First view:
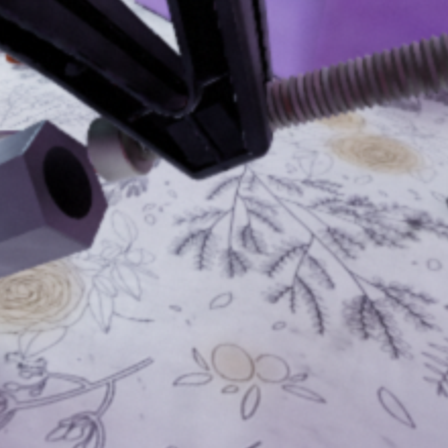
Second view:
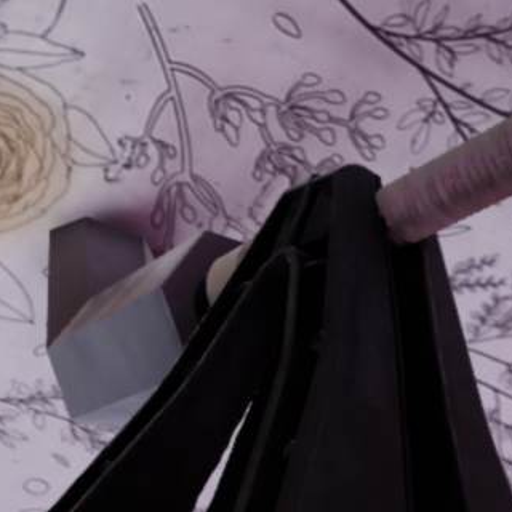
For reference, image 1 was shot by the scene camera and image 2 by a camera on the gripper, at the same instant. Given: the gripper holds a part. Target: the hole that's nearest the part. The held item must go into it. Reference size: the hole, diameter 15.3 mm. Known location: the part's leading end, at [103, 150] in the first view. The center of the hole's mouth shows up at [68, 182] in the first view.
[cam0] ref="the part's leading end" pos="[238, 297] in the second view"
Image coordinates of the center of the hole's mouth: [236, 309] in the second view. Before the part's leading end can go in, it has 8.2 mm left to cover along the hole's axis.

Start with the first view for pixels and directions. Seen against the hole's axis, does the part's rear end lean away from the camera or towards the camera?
Towards
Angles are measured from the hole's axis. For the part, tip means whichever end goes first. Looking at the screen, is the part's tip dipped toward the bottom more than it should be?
No
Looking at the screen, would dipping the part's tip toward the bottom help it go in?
Yes
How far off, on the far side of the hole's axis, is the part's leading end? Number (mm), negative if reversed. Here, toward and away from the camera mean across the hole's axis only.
4
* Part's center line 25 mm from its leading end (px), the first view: [223, 119]
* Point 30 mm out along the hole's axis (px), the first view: [203, 125]
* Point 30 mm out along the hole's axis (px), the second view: [353, 255]
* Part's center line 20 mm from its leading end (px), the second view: [329, 250]
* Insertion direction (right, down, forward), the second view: [-0.51, 0.27, 0.82]
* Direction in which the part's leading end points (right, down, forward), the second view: [-0.60, 0.34, 0.72]
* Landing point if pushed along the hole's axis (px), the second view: [211, 310]
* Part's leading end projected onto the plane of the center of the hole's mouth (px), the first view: [71, 164]
